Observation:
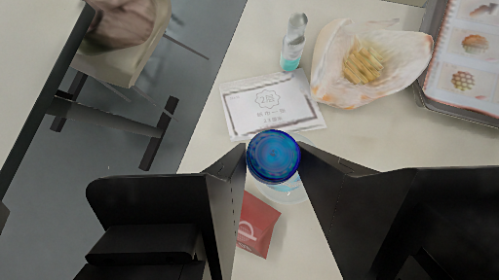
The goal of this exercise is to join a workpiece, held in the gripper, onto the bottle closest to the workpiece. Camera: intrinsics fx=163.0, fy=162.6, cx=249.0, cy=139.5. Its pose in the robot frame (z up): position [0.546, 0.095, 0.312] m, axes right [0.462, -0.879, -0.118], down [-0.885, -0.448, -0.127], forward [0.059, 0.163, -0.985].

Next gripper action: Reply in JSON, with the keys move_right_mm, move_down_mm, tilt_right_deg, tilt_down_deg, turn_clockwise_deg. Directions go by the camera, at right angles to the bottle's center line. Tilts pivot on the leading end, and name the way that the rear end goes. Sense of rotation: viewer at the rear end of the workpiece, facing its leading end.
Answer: {"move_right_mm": 14.9, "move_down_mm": 5.3, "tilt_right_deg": -6, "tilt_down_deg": 12, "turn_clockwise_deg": 0}

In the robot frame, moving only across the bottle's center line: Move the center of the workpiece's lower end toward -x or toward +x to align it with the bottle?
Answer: +x

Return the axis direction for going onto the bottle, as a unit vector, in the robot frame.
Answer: [0.00, 0.00, -1.00]

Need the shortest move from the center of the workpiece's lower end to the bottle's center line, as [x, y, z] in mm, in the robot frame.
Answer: [2.3, -15.6, 0.0]

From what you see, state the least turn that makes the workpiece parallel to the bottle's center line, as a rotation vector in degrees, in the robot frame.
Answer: [0, -14, 0]

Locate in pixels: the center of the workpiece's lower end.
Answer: x=270, y=159

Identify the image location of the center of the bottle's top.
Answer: x=292, y=167

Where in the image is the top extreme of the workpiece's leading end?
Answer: x=269, y=136

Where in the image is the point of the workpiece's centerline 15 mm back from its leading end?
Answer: x=273, y=153

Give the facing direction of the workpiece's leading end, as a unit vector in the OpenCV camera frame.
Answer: [0.01, 0.34, 0.94]

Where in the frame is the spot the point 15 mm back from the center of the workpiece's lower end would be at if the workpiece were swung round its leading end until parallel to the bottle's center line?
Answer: x=271, y=159

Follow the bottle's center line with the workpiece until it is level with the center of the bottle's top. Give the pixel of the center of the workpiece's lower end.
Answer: x=270, y=159

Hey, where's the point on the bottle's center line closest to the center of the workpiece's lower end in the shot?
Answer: x=294, y=167
